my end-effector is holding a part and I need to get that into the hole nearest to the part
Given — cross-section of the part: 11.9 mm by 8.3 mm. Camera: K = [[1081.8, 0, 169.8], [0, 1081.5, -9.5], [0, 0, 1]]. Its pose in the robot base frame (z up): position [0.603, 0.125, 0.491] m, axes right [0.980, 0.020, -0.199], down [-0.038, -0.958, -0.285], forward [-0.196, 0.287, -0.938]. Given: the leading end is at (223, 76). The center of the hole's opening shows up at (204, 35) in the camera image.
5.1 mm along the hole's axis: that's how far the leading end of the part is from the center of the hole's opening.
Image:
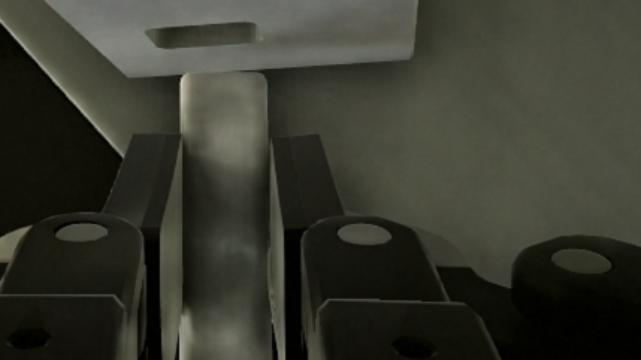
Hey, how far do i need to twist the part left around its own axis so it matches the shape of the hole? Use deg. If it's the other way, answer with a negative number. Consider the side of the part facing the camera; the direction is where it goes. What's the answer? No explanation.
10

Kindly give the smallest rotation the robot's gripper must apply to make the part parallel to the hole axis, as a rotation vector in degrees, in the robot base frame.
[0, 0, 2]

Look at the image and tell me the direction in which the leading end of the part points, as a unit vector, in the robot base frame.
[-0.01, 1.00, 0.00]

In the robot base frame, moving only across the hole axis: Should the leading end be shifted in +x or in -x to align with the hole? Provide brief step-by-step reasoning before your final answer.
Move right ≈ -2.4 mm, along [0.99, 0.04, -0.15]
Move away from the camera ≈ -3.2 mm, along [-0.15, -0.01, -0.99]
x: -2.4 × 0.99 + -3.2 × -0.15 = -1.9 mm
So: -x

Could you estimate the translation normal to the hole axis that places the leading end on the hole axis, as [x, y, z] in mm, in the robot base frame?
[-1.8, -0.1, 3.6]

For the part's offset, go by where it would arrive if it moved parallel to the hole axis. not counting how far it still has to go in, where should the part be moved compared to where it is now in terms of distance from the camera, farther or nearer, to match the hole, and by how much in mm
nearer, 3.2 mm

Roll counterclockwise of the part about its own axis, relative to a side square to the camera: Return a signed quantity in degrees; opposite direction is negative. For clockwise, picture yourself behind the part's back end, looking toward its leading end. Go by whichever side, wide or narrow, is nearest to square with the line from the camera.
-2

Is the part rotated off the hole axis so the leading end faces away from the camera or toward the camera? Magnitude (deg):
0°

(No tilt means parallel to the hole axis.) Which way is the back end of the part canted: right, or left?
It's canted left.

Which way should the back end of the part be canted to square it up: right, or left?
It should be canted right.

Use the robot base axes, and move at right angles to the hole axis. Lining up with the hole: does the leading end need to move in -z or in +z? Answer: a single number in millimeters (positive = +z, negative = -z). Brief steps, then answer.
Move right ≈ -2.4 mm, along [0.99, 0.04, -0.15]
Move away from the camera ≈ -3.2 mm, along [-0.15, -0.01, -0.99]
z: -2.4 × -0.15 + -3.2 × -0.99 = 3.5 mm
So: 3.5
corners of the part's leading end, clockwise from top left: (180, 69), (267, 70), (263, 82), (180, 82)
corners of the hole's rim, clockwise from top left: (141, 29), (255, 20), (264, 42), (158, 49)
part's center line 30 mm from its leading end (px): (224, 297)
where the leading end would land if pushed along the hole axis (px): (221, 41)
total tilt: 2°
